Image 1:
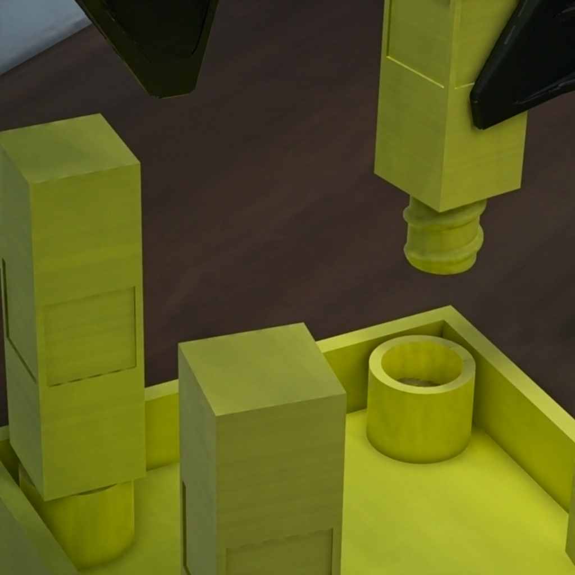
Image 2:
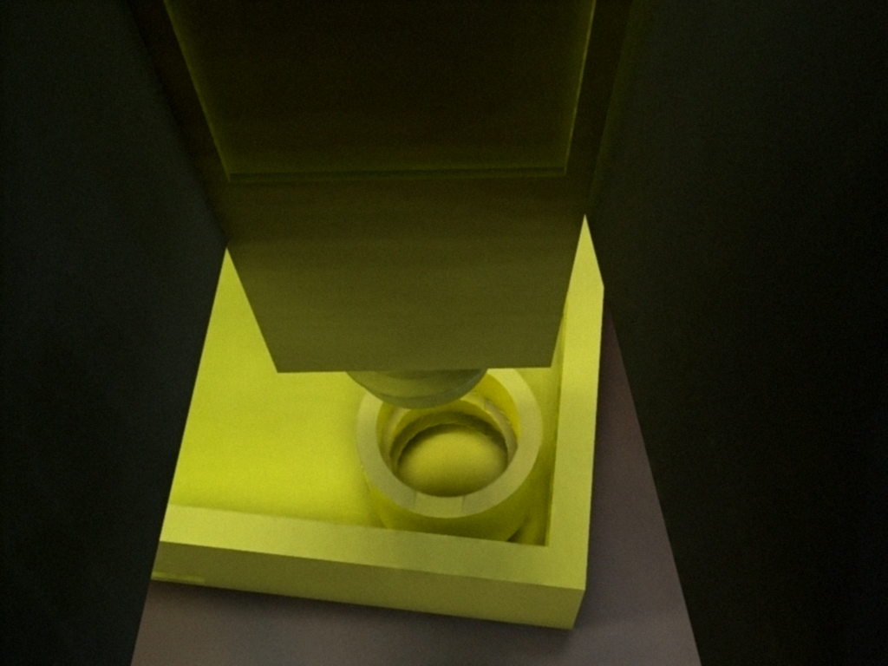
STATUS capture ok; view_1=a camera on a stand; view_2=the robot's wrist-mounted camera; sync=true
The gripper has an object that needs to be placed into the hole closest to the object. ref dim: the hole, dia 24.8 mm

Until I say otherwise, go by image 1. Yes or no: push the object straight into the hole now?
No. Tilt the object's top 3 degrees closer to the camera, pivoting on its bottom. Shift the object 0.003 m left. Then push it straight in.
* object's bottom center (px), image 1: (440, 258)
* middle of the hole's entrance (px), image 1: (422, 364)
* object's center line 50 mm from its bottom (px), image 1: (452, 101)
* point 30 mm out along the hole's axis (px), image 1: (427, 278)
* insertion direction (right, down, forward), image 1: [-0.02, 0.85, 0.52]
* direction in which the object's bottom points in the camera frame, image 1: [-0.04, 0.88, 0.48]
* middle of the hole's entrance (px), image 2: (447, 427)
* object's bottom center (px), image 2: (421, 342)
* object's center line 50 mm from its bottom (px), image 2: (405, 117)
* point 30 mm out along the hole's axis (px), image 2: (439, 348)
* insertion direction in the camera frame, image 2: [0.04, 0.47, 0.88]
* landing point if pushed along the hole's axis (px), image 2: (434, 442)
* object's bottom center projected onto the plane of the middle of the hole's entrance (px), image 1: (433, 364)
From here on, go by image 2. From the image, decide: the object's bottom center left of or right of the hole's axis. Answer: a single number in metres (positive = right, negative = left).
-0.003
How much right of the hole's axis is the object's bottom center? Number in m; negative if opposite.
-0.003
